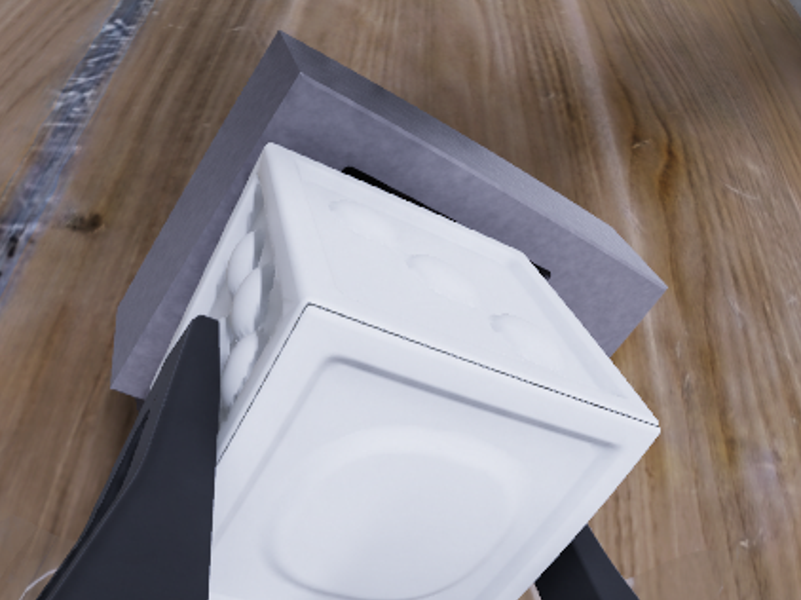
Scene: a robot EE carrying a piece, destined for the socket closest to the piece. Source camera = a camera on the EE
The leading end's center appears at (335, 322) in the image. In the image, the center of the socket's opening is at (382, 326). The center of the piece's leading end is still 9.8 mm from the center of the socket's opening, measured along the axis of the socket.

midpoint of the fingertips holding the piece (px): (354, 388)
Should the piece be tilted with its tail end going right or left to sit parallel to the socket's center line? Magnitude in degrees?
0°
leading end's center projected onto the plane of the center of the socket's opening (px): (326, 292)
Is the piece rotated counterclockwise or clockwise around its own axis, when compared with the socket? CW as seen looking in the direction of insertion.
counterclockwise
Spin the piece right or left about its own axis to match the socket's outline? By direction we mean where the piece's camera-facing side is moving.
right
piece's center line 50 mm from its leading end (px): (393, 519)
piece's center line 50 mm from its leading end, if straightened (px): (402, 540)
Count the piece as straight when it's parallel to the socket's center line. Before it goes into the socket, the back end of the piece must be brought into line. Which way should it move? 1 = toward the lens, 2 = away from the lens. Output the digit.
2
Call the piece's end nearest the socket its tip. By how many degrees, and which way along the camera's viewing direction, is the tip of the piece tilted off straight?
6° away from the camera
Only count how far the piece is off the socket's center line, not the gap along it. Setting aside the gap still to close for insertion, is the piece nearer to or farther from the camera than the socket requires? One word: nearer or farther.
nearer
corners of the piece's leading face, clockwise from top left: (266, 138), (524, 251), (387, 460), (148, 386)
